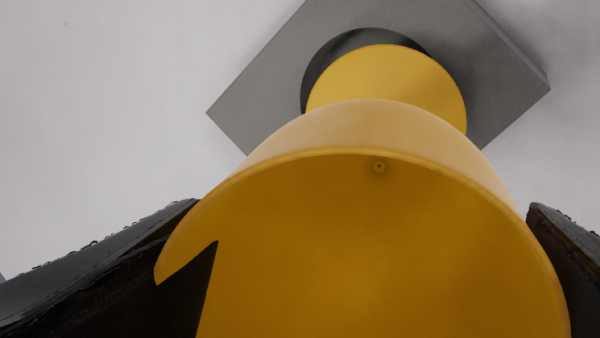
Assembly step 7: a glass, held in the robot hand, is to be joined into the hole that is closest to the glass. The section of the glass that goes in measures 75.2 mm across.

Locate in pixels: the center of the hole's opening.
(372, 104)

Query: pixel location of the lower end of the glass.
(385, 124)

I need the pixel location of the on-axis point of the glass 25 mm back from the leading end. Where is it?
(383, 139)

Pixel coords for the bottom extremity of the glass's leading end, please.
(384, 199)

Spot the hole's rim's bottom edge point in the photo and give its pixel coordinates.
(372, 177)

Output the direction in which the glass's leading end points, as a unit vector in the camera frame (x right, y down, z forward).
[0.06, -0.24, 0.97]

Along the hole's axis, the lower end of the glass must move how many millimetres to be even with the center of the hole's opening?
31.1 mm

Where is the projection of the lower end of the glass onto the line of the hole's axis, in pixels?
(356, 117)

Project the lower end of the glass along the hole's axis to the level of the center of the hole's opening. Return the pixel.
(398, 110)

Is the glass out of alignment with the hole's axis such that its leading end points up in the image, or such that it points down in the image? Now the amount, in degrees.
up, 1 degree

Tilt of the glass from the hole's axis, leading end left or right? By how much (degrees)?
left, 10 degrees
